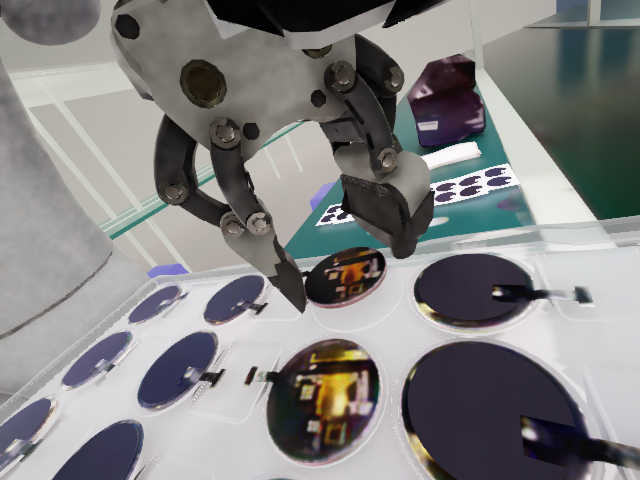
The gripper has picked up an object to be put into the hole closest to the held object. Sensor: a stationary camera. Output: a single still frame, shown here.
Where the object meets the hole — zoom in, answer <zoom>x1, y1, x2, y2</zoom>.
<zoom>280, 190, 450, 360</zoom>
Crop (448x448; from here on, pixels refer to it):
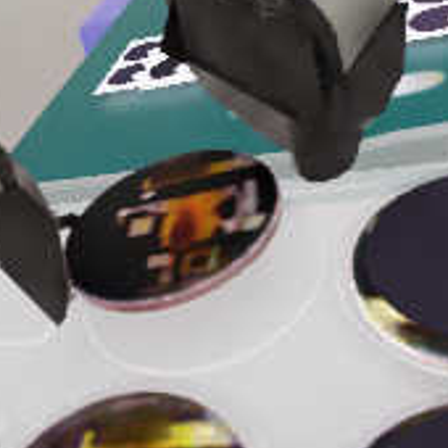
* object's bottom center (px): (171, 229)
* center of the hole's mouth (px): (196, 268)
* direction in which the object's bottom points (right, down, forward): [0.40, 0.81, 0.43]
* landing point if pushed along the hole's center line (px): (182, 253)
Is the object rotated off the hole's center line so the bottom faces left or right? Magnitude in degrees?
right, 1°
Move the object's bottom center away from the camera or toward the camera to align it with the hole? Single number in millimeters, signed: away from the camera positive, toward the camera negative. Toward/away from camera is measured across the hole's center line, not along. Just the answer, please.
-6.1
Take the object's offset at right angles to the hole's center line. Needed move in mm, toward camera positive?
6.1 mm
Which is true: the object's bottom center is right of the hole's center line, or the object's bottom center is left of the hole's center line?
left
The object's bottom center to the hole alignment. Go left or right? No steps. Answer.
right
